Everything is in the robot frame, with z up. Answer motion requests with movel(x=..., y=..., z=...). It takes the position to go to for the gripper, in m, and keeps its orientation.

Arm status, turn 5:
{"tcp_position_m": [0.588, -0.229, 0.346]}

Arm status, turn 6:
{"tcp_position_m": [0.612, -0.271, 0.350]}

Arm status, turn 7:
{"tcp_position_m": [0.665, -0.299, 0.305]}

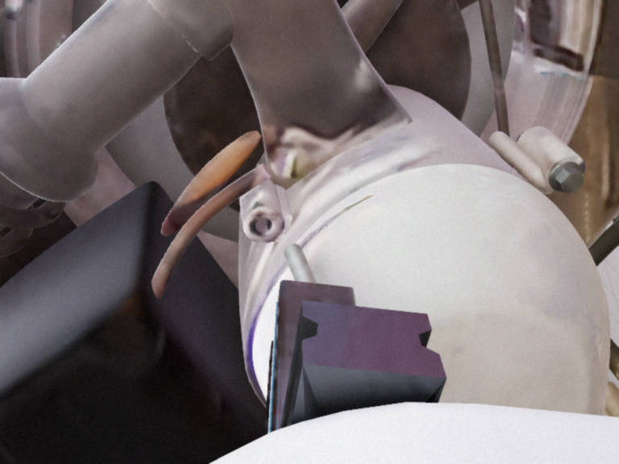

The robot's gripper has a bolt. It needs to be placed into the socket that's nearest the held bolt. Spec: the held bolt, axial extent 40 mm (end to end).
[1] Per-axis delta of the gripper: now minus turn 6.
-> [0.053, -0.028, -0.045]
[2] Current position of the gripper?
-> [0.665, -0.299, 0.305]
